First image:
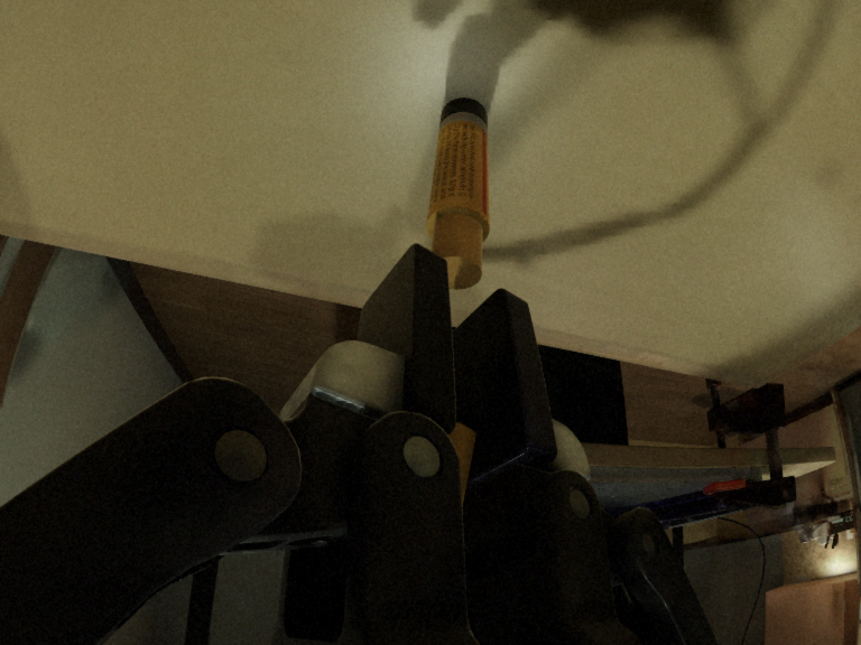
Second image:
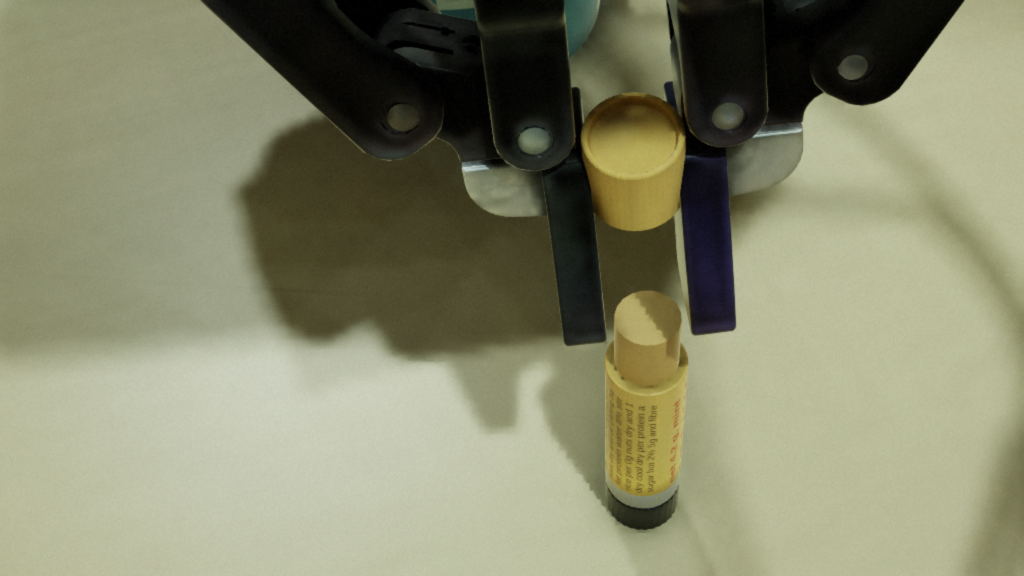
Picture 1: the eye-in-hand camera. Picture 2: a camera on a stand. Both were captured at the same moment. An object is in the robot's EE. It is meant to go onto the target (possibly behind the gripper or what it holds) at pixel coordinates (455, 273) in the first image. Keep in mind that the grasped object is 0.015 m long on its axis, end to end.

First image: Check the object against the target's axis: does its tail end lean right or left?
Left
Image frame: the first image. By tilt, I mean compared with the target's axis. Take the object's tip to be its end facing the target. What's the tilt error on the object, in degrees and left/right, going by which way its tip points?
7° right
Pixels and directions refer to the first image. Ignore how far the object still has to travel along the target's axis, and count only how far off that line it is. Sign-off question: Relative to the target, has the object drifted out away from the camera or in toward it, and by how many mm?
In toward the camera, 1.7 mm
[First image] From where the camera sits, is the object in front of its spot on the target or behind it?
in front
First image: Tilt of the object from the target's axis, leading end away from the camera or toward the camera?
Toward
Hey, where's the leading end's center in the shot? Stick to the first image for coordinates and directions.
(432, 425)
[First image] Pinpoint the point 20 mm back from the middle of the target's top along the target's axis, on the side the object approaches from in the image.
(449, 356)
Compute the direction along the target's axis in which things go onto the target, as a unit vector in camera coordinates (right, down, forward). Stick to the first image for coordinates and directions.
[0.08, -0.85, 0.52]
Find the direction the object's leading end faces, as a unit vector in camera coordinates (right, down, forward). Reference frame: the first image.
[0.20, -0.87, 0.44]
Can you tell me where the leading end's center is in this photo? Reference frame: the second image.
(635, 189)
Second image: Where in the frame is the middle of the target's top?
(648, 317)
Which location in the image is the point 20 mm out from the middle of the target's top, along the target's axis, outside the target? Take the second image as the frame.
(650, 246)
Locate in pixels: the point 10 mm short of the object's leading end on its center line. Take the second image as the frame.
(633, 154)
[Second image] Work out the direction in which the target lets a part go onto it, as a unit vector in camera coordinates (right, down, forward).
[0.05, 0.59, 0.81]
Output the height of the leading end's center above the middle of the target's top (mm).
34.4 mm
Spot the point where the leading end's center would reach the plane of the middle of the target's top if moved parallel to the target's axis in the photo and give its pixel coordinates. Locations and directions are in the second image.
(632, 317)
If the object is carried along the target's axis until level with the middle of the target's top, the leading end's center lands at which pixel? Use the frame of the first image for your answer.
(446, 268)
